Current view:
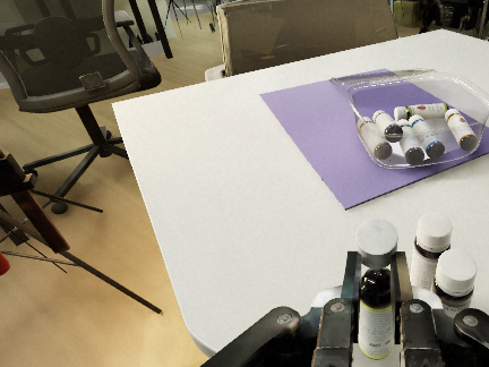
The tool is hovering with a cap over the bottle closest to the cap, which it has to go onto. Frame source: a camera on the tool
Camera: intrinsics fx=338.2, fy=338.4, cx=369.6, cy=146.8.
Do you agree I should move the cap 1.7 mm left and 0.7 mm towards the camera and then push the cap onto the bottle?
No. That move goes the wrong way. Swing the cap's upper end 11° away from the camera, pivoting on its leading end. Move the cap 1.7 mm right and 0.7 mm towards the camera. Then guide it straight on.
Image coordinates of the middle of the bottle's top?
[378, 277]
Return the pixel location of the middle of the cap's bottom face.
[376, 249]
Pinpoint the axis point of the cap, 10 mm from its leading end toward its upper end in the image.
[376, 239]
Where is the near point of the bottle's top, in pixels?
[378, 290]
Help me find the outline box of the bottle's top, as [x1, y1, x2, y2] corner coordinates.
[364, 265, 392, 290]
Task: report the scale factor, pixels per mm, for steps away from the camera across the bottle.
1.6
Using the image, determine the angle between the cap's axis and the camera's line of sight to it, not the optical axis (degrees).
29
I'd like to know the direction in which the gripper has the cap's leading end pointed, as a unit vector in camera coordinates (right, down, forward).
[-0.01, 0.72, 0.69]
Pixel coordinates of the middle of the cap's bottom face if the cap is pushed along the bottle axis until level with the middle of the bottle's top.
[375, 276]
